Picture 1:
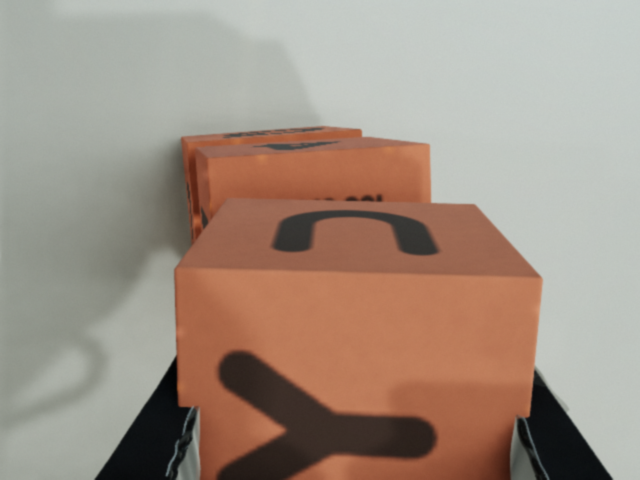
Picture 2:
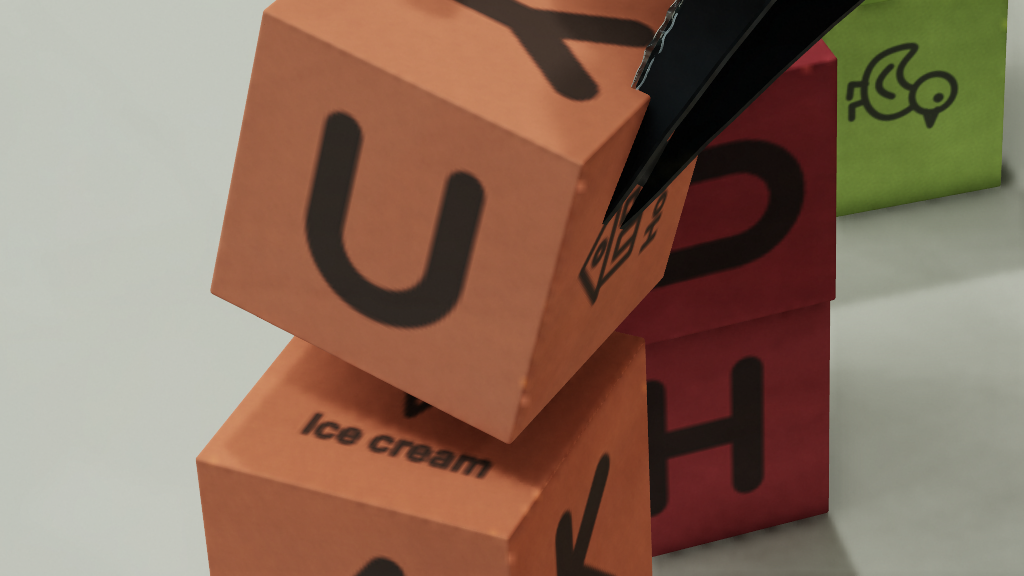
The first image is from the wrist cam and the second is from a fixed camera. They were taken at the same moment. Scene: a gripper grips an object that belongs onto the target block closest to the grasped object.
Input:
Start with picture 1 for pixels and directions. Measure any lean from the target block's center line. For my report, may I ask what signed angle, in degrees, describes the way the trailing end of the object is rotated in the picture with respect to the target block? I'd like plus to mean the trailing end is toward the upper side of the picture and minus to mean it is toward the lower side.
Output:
-4.5°

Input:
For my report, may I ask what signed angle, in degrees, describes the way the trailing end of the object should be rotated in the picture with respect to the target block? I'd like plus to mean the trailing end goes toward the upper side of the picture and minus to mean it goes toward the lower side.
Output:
+4.5°

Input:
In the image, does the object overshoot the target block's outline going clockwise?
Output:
Yes.

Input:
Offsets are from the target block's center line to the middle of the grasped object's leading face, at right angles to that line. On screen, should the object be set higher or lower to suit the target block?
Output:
higher

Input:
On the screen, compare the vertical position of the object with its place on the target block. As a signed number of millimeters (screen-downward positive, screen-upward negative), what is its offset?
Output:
+9.0 mm

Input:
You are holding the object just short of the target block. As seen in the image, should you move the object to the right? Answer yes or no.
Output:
No

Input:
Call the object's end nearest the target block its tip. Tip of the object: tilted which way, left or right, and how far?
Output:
13.3° to the right

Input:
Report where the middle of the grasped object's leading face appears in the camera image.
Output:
[347, 318]

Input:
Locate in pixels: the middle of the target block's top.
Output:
[327, 262]

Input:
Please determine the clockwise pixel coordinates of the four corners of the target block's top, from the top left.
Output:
[205, 156], [431, 142], [436, 357], [222, 383]

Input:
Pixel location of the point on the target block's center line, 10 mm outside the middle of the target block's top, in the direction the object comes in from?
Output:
[338, 272]

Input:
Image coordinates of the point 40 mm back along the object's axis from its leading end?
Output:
[350, 409]

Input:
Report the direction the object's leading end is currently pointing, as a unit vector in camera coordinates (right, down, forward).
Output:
[0.02, -0.25, 0.97]

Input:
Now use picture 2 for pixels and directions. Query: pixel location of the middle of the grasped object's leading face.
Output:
[441, 285]

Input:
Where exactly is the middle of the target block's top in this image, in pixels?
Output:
[423, 396]

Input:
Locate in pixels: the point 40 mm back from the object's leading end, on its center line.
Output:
[494, 62]

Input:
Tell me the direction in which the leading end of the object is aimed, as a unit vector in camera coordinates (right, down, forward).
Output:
[-0.20, 0.77, 0.61]

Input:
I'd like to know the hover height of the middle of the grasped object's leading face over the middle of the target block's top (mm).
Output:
13.5 mm

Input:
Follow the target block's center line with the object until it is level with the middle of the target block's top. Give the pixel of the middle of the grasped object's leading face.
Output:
[446, 359]

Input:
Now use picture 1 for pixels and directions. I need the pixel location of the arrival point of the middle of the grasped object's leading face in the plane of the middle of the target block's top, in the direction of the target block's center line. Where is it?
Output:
[332, 302]
